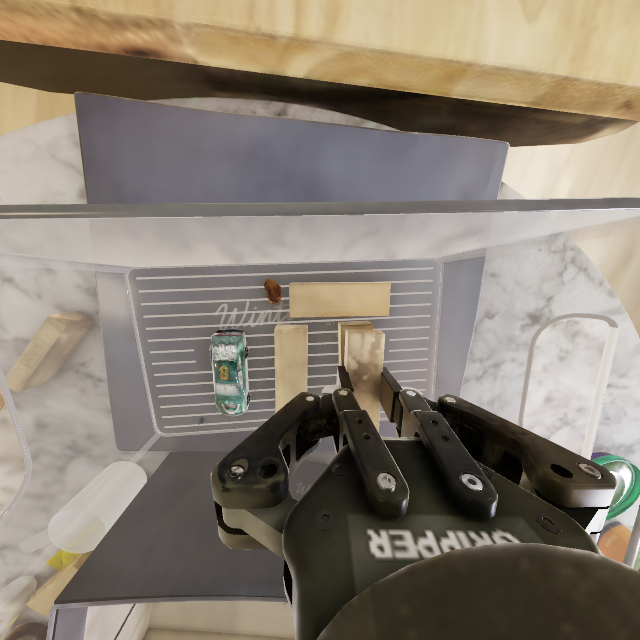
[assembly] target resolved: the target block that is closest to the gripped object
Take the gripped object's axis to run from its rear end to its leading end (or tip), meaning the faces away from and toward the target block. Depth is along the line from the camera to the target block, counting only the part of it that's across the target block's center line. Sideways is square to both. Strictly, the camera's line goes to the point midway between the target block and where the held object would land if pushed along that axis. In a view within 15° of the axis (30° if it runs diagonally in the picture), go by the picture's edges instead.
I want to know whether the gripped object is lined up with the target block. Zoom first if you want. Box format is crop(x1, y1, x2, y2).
crop(250, 250, 450, 450)
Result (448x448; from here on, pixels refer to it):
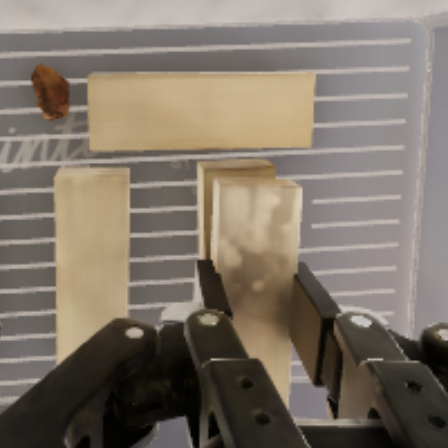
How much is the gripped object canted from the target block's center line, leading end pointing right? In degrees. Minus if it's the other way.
1
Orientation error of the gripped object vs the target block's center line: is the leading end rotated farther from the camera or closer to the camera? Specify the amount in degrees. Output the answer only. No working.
4° farther
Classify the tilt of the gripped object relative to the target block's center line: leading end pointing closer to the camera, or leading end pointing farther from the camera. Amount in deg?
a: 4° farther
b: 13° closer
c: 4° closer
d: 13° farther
a
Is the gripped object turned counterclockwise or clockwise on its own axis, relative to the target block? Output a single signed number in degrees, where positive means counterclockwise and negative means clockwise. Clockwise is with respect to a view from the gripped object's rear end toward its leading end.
-4
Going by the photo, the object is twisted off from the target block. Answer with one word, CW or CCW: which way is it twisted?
CW
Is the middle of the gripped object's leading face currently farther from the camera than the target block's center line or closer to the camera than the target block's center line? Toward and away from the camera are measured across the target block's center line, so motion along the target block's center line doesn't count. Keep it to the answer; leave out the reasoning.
Farther
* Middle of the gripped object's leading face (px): (246, 285)
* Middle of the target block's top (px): (240, 271)
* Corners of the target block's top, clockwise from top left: (201, 168), (277, 164), (275, 365), (205, 370)
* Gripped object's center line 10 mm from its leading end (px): (252, 298)
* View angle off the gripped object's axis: 25°
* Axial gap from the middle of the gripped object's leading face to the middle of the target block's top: 0.64 cm
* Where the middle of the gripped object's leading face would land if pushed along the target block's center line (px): (241, 277)
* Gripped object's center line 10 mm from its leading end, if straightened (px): (253, 299)
